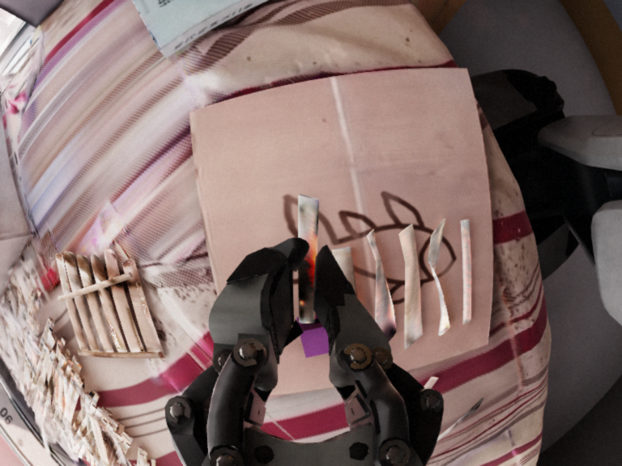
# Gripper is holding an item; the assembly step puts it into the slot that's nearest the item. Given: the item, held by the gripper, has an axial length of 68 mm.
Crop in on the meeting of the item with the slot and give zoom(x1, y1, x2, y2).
zoom(250, 260, 350, 360)
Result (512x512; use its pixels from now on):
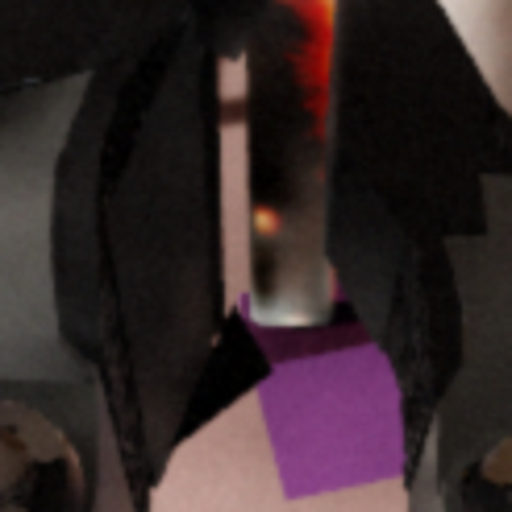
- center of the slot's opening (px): (332, 314)
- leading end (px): (292, 320)
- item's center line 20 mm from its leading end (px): (296, 162)
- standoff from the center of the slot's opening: 2 mm
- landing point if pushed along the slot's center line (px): (294, 332)
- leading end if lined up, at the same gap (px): (329, 302)
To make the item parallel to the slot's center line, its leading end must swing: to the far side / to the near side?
far side
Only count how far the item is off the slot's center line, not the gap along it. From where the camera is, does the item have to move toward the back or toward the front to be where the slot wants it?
back
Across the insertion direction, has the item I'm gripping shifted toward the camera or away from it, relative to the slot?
It has shifted toward the camera.
